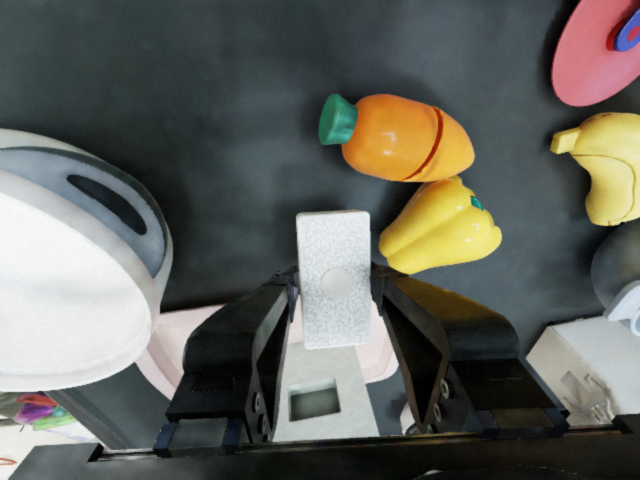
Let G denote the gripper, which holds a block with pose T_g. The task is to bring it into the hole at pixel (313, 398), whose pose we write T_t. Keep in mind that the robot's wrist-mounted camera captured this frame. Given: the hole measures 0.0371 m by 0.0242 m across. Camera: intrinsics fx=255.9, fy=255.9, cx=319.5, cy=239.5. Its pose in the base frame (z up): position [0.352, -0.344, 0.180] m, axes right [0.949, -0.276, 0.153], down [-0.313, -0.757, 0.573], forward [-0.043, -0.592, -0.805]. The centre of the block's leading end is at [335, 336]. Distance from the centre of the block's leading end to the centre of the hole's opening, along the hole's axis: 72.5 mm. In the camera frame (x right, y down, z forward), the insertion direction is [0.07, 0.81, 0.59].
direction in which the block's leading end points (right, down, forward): [0.05, 0.99, 0.16]
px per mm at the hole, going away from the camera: 1.5
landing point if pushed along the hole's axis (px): [338, 394]
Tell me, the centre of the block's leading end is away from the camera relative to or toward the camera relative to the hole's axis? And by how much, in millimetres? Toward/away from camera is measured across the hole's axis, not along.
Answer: 0.4 mm away
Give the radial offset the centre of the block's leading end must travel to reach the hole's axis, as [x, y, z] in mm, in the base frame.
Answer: [-18.4, 4.0, -0.3]
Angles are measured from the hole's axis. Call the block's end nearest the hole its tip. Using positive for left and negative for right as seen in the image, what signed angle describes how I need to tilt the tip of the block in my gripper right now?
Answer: -4°
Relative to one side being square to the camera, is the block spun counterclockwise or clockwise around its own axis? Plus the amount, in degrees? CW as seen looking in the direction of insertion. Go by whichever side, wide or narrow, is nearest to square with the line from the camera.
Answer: 9 degrees counterclockwise
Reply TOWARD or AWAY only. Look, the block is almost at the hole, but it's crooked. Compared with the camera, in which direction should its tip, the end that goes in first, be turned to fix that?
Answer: AWAY
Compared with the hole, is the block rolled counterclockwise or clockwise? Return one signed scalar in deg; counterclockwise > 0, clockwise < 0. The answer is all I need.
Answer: 0
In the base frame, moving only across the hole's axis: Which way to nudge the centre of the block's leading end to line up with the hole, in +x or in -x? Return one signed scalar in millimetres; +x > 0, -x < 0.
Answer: -18.4
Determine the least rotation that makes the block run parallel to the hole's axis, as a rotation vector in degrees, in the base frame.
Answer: [26, -6, 5]
